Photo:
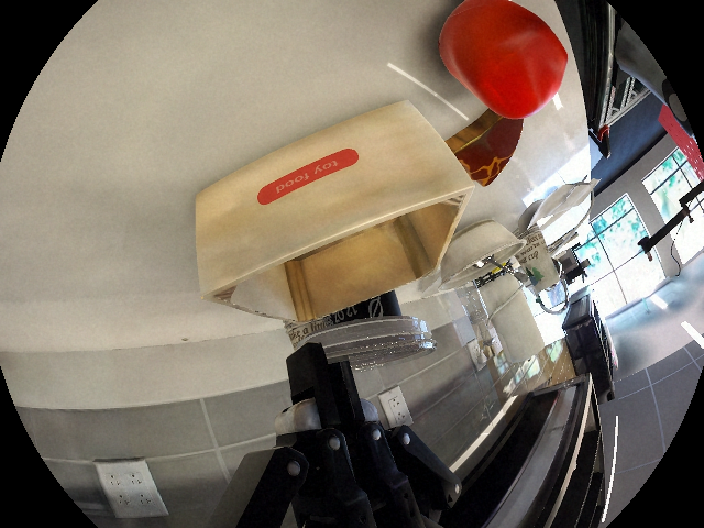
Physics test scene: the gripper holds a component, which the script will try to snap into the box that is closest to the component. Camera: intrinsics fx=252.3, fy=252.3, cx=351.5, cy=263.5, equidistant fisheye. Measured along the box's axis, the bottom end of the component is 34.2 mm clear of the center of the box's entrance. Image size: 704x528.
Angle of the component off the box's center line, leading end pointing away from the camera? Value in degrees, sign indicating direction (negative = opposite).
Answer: 8

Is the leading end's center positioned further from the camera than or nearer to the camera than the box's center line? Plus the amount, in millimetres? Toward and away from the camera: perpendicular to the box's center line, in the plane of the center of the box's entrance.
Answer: Hard to tell from this view: probably between 11.0 mm nearer and 1.0 mm nearer. I'd look again from closer, or from another side.

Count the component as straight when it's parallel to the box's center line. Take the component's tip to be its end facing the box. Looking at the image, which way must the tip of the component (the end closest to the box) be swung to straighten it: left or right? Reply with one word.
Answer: left

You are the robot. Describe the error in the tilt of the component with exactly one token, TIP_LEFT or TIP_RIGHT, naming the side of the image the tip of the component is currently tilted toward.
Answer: TIP_RIGHT

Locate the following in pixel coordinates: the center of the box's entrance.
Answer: (355, 281)

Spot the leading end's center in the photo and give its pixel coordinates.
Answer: (362, 335)

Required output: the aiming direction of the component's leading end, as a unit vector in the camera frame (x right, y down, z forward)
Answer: [-0.15, -0.86, 0.48]

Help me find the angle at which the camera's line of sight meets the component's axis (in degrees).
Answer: 78

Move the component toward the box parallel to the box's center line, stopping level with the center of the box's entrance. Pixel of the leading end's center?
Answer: (343, 282)
